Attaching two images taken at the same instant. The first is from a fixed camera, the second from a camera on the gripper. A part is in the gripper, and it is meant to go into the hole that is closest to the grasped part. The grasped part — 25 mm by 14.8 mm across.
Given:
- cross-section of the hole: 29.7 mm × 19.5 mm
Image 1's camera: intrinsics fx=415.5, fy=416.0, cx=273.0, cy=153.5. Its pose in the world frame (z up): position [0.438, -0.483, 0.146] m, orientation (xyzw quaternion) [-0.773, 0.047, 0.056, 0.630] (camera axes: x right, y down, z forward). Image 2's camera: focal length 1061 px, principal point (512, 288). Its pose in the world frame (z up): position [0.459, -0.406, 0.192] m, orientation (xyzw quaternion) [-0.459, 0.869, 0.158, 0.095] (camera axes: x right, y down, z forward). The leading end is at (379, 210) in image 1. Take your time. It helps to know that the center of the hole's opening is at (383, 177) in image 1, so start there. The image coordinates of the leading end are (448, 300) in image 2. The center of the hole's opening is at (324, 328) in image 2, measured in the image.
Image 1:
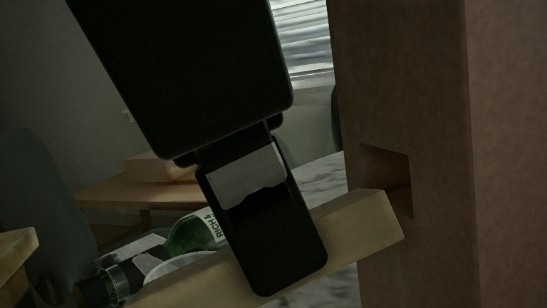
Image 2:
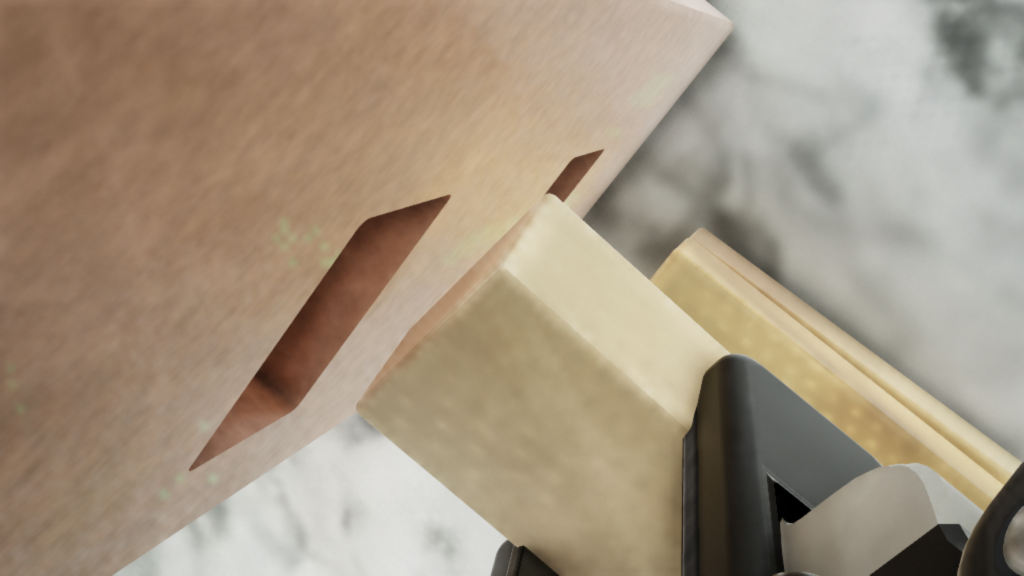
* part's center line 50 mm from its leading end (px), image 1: (226, 280)
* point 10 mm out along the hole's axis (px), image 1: (355, 184)
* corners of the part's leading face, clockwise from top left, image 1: (358, 187), (384, 188), (406, 238), (376, 228)
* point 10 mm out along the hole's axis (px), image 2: (405, 400)
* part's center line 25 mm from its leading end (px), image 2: (639, 466)
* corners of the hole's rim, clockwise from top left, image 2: (363, 219), (453, 193), (295, 409), (184, 474)
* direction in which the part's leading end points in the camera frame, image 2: [-0.74, -0.66, -0.13]
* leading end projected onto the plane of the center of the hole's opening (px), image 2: (399, 257)
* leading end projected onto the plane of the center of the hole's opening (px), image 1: (398, 205)
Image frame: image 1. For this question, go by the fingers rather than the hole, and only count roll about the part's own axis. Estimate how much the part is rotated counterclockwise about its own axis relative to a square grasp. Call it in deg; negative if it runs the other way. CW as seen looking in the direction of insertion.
12
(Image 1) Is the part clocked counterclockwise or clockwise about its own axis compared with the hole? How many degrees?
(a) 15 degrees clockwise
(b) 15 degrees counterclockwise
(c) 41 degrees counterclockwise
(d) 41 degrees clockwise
b
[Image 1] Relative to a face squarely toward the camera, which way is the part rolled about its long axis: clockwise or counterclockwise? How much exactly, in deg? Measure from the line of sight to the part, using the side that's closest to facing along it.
clockwise, 11 degrees
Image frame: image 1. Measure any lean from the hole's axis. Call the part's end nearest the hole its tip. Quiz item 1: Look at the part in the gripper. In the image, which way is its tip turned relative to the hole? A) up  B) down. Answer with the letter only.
A
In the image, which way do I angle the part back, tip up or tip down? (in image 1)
Tip down
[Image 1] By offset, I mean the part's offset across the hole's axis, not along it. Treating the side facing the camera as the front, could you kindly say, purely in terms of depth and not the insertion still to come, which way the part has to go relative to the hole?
Toward the back
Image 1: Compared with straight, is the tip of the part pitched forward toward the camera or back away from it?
The tip is pitched forward toward the camera.
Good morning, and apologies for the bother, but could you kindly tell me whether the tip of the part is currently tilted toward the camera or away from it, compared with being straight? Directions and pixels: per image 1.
Toward
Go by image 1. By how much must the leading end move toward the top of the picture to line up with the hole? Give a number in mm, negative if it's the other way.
9.5
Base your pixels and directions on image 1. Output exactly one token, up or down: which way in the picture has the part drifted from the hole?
down
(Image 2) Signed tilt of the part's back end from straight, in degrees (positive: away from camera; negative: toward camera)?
+14°
